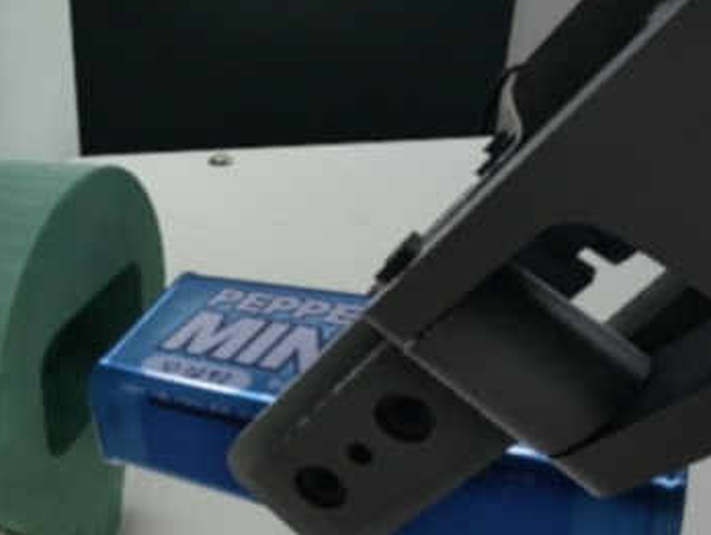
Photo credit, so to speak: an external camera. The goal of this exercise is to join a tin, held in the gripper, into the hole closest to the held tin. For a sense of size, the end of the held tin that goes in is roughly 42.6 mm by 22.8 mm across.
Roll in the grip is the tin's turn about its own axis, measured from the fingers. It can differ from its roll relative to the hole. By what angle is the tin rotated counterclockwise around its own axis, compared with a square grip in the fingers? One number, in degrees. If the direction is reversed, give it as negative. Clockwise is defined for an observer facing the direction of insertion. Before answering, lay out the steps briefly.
Across its leading end, its midline runs from (141, 312) to (158, 408)
Square in the fingers, that would run from (146, 308) to (153, 413)
So it's rolled about 9° counterclockwise
So: 9
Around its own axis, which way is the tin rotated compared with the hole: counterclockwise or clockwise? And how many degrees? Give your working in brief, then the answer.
Across its leading end, its midline runs from (141, 312) to (158, 408)
Matched to the hole, that would run from (144, 309) to (155, 411)
So it's rolled about 6° counterclockwise
So: Counterclockwise, 6°
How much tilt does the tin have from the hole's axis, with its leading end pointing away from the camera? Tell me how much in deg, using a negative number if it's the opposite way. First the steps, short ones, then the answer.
If it were straight, the tin would be seen about 71° from end-on
It's seen about 63° from end-on
Its tail end leans 71 - 63 = 8° toward the camera, so its leading end points away from the camera
So: 8
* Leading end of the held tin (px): (150, 361)
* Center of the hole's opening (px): (98, 353)
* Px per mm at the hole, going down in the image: 4.9
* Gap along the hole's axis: 10.9 mm
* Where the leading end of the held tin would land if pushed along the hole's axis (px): (98, 351)
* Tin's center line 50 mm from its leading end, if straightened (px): (448, 423)
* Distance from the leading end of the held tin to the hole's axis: 0.5 mm
